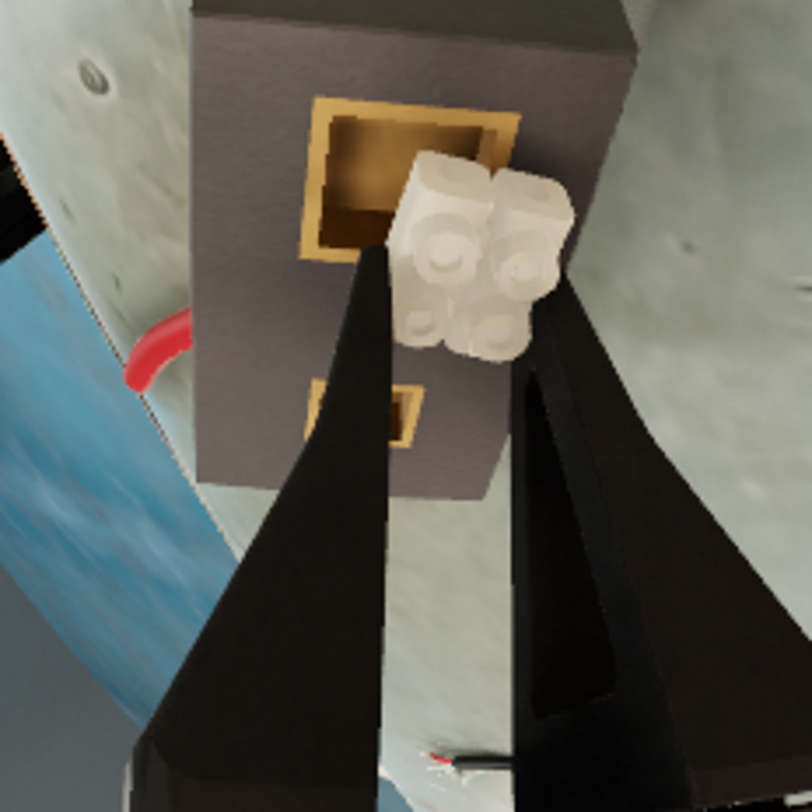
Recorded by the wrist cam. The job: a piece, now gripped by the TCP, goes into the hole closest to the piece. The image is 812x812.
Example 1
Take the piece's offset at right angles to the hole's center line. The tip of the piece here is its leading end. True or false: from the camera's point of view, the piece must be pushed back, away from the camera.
False

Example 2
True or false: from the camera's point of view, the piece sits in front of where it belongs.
False

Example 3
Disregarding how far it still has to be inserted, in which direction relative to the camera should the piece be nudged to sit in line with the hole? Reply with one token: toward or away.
toward

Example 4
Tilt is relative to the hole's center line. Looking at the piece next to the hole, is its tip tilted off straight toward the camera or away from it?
Its tip is tilted off away from the camera.

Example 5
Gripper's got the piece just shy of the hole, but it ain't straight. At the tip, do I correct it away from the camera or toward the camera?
Toward

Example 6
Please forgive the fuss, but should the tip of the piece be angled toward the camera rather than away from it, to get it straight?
Yes

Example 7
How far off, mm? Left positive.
-8 mm

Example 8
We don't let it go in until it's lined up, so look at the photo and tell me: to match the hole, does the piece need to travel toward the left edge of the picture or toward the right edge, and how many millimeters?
Toward the left edge, 8 mm

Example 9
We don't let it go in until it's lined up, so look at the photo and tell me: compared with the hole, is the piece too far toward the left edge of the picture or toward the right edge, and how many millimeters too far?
Toward the right edge, 8 mm

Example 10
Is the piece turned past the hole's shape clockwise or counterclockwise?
clockwise

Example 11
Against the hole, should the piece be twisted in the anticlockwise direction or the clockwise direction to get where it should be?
anticlockwise
